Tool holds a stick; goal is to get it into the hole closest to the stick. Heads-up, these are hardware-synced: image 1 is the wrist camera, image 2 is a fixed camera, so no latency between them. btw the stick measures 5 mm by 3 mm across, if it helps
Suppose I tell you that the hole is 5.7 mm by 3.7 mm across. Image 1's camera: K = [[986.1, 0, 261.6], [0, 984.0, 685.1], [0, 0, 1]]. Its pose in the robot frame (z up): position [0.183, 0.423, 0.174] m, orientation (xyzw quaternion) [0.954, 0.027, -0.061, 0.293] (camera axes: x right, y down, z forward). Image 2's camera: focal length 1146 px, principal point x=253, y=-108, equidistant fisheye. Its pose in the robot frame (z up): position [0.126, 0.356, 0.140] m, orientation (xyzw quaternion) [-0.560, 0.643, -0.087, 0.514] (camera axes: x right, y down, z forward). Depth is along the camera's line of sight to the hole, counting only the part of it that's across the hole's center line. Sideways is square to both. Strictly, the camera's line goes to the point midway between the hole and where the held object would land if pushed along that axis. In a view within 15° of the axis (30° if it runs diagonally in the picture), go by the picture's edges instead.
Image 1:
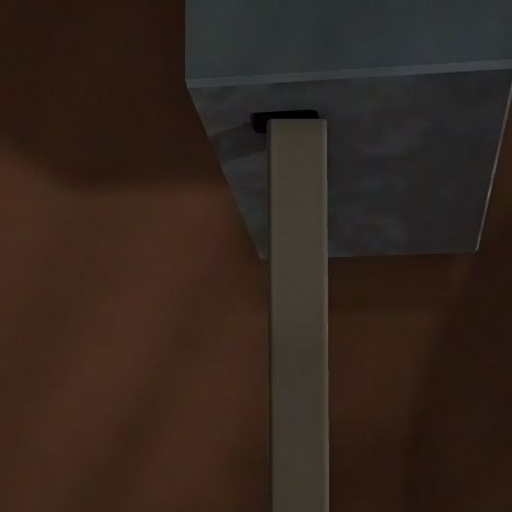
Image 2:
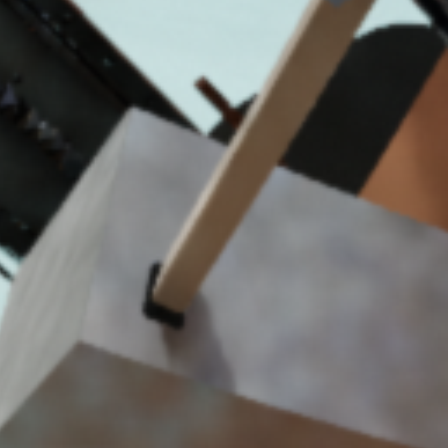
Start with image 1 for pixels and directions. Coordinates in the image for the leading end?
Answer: x=296, y=129
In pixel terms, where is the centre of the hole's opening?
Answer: x=285, y=121
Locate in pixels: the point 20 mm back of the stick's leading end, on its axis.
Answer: x=297, y=363
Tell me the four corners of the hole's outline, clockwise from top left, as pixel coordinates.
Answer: x=248, y=113, x=317, y=109, x=320, y=129, x=255, y=133
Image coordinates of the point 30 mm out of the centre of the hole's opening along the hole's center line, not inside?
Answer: x=280, y=482
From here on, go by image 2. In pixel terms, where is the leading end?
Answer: x=174, y=284
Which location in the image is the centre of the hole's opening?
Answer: x=167, y=295
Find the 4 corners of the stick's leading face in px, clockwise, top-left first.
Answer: x=166, y=255, x=199, y=269, x=183, y=314, x=150, y=300
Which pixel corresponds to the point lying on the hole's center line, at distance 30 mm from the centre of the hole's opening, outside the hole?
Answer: x=354, y=90
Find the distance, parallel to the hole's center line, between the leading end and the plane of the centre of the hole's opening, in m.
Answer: 0.0005 m
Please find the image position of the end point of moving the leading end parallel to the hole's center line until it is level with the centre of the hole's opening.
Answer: x=172, y=287
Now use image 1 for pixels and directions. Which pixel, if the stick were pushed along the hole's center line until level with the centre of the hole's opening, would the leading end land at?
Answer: x=296, y=122
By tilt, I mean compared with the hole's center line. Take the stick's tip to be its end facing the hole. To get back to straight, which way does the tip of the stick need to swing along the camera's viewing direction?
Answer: Toward the camera
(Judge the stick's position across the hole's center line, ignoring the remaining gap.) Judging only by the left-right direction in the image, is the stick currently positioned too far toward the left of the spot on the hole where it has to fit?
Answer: No
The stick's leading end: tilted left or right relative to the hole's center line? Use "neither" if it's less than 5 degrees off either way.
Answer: neither
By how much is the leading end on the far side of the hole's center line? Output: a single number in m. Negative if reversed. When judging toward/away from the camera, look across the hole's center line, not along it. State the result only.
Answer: 0.0002
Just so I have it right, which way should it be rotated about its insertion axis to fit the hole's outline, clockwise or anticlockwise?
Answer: Anticlockwise
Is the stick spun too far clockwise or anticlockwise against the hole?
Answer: clockwise
